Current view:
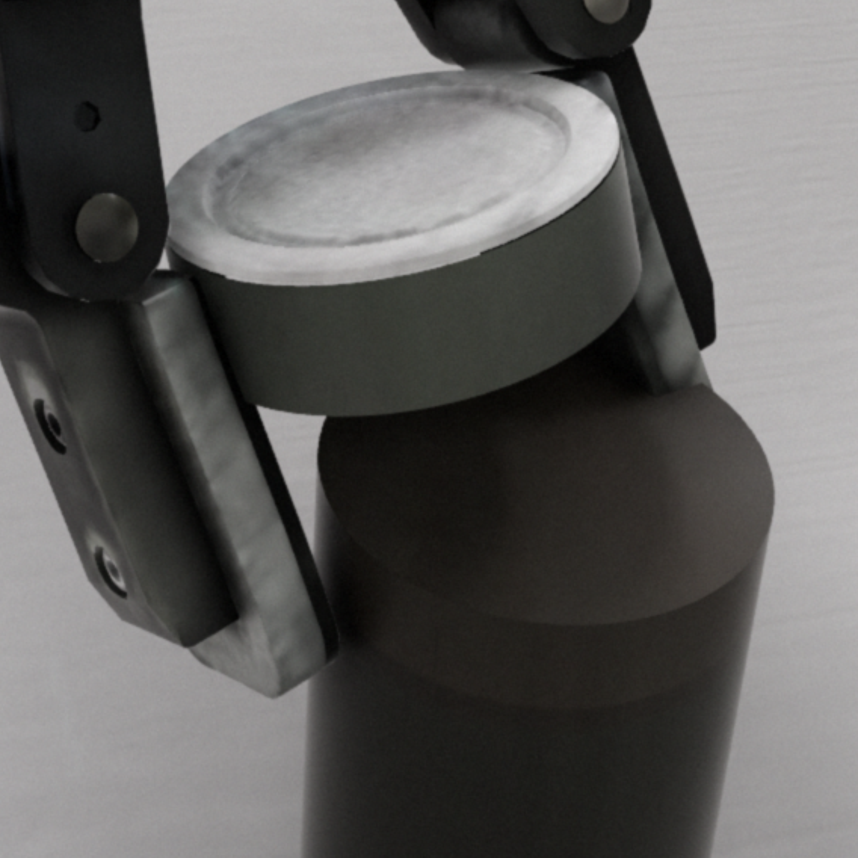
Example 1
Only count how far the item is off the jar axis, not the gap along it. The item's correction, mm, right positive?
13 mm

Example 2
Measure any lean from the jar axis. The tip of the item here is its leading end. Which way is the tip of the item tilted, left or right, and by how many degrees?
Right, 14 degrees

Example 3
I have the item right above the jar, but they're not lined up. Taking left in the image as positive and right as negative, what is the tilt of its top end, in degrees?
14°

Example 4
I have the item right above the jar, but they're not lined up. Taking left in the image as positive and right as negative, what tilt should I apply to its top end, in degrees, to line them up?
-14°

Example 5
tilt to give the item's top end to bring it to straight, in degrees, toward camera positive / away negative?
+6°

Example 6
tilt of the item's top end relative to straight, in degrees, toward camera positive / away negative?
-6°

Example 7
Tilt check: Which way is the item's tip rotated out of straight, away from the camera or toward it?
The tip is rotated 6° toward the camera.

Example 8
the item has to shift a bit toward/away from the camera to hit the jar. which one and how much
toward, 6 mm

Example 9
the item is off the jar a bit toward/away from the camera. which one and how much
away, 6 mm
